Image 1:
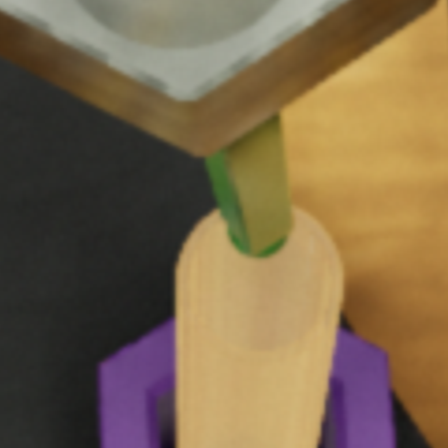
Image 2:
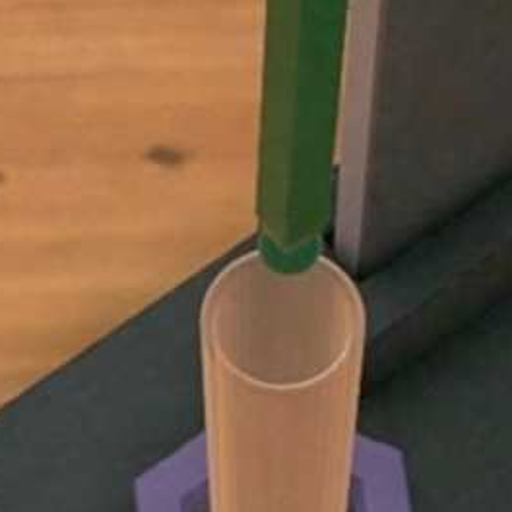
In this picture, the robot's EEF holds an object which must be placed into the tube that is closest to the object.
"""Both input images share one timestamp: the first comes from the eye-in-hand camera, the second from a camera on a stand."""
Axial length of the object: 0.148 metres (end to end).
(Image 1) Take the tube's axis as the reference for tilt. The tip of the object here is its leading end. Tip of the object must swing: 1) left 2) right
1
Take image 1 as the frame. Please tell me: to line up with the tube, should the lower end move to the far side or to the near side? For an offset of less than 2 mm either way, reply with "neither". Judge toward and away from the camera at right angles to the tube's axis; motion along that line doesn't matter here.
neither
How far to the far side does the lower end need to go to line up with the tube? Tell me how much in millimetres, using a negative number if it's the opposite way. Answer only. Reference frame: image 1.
-0.4
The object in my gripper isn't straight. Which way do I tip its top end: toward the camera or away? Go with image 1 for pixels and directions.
Away from the camera.
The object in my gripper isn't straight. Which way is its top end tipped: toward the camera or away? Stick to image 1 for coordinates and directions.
Toward the camera.
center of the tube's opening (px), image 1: [260, 279]
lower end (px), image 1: [259, 229]
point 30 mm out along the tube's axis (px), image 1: [269, 159]
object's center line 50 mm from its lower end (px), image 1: [240, 136]
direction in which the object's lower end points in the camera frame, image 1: [0.04, 0.33, 0.94]
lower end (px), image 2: [288, 262]
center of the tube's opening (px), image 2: [282, 320]
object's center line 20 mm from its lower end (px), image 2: [300, 95]
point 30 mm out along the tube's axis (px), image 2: [286, 147]
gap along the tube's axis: 11.9 mm
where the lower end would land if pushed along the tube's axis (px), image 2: [286, 325]
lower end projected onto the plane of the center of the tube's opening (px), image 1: [256, 273]
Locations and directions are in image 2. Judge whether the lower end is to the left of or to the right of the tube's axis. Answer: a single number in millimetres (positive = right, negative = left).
0.3
